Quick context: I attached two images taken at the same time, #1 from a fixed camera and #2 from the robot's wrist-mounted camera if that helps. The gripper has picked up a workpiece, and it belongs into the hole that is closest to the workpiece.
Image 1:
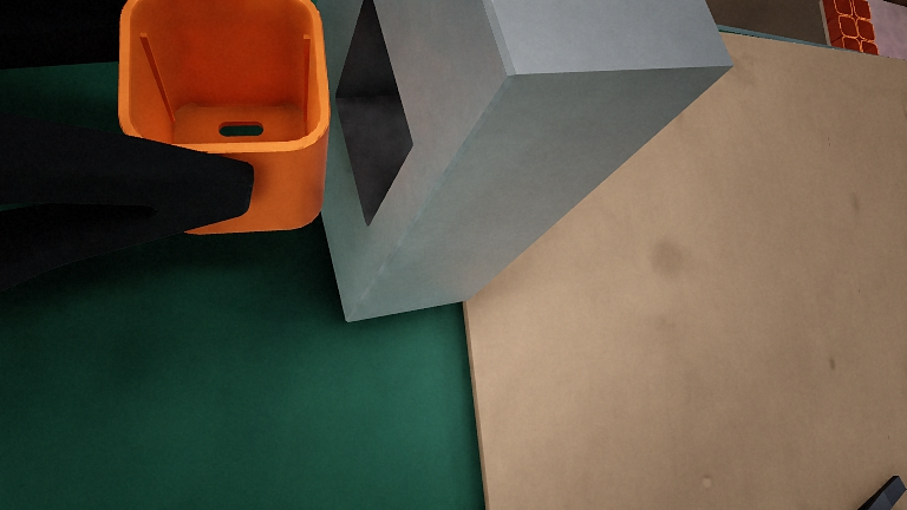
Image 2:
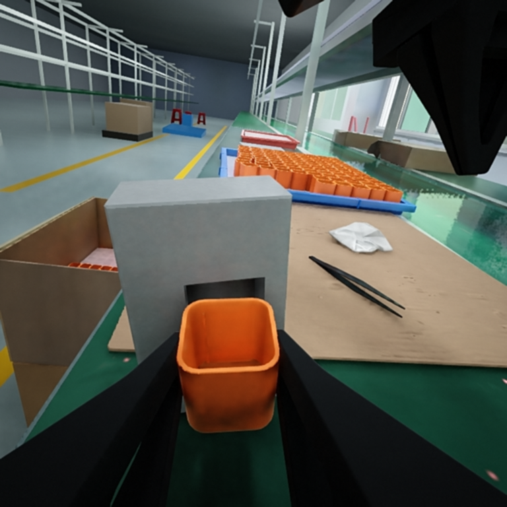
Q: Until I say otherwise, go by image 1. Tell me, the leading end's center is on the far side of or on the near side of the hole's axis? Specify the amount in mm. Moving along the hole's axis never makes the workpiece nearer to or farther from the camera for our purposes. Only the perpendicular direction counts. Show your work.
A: Image 1: leading end at (323, 119), hole at (367, 117)
Image 2: leading end at (229, 330), hole at (226, 317)
Let g be the gap along the axis, d the offset away from image 1's camera, and s the offset downward in image 1
s ≈ 0.0 mm
In image 1 it looks 8.4 mm out along the axis: 0.96 g + 0.3 d = 8.4
In image 2 it looks -0.2 mm across the axis (right is positive): -0.62 d + 0.78 s = -0.2
Solving: g = 8.6 mm, d = 0.3 mm
Final answer: Far side, 0.3 mm
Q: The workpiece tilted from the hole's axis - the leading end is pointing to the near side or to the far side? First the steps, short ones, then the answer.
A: If it were straight, the workpiece would be seen about 76° from end-on
It's seen about 86° from end-on
Its rear end leans 86 - 76 = 10° to the far side, so its leading end points to the near side
Final answer: Near side
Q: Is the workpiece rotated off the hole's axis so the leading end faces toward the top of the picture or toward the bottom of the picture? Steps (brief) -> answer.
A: Leading end at (323, 119)
30 mm back along its center line: (153, 121)
If it were straight, that would be at (152, 130)
The difference has a component of 9.1 px toward the top of the picture
At about 5.82 px/mm, that's 9.1 / 5.82 = 1.6 mm
Its rear end leans asin(1.6 / 30) = 3° that way, so its leading end points toward the bottom of the picture
Final answer: Down
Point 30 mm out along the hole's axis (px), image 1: (206, 127)
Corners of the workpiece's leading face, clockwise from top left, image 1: (321, 0), (334, 133), (324, 218), (315, 109)
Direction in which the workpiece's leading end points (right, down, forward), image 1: [0.97, -0.06, 0.25]
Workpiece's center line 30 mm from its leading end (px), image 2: (230, 399)
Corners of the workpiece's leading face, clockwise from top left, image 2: (193, 298), (262, 296), (259, 357), (199, 360)
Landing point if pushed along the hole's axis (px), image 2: (226, 317)
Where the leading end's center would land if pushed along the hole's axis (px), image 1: (367, 116)
